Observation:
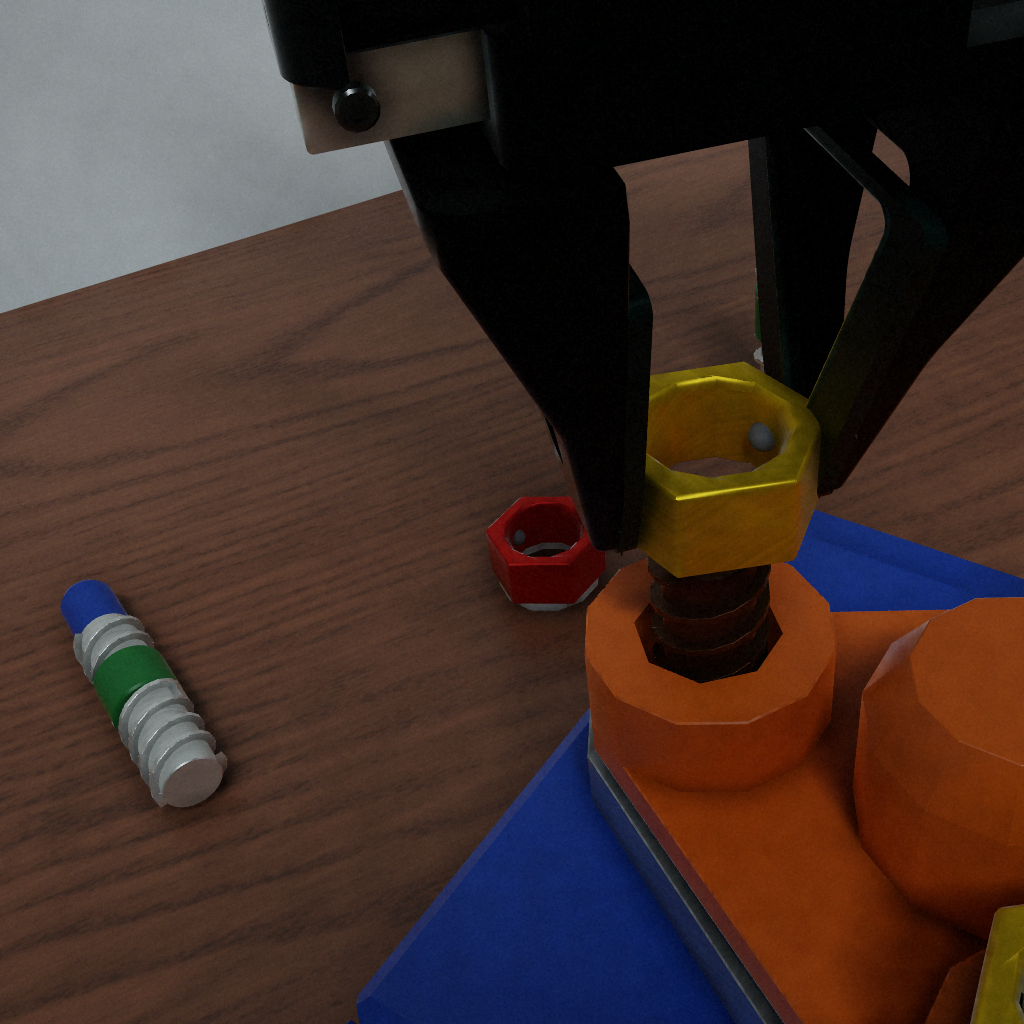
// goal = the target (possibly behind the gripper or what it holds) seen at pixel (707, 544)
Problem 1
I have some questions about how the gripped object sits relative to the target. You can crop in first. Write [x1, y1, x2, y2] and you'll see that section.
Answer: [540, 340, 880, 680]
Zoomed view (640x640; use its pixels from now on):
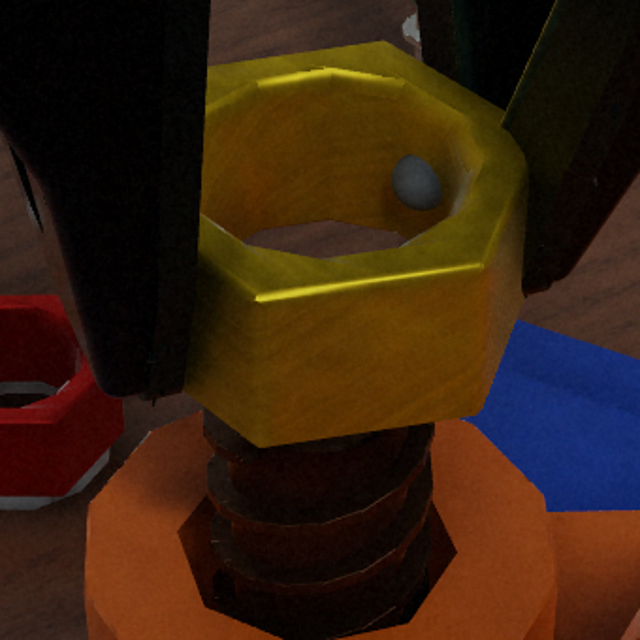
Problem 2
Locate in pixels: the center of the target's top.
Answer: (316, 385)
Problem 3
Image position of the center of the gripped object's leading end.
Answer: (324, 313)
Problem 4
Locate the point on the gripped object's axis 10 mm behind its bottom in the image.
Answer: (325, 218)
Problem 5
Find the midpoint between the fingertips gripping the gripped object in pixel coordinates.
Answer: (313, 290)
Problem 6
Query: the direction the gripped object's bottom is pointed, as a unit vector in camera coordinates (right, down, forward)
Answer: [0.10, 0.75, 0.66]
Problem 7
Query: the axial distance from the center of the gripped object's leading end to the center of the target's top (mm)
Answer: 12.9 mm
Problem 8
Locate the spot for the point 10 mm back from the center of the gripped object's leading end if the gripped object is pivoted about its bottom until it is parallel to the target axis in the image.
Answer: (323, 217)
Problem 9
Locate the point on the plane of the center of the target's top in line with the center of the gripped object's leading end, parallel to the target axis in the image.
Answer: (326, 427)
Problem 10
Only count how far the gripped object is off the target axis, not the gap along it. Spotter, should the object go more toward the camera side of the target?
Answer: No
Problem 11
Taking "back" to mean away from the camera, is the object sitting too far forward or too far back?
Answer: too far forward
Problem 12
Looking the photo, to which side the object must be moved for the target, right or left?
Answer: Left
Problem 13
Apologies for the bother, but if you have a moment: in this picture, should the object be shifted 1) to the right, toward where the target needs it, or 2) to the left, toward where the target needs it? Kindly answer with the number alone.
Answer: 2
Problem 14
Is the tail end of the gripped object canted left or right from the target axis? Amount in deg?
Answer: right, 1°
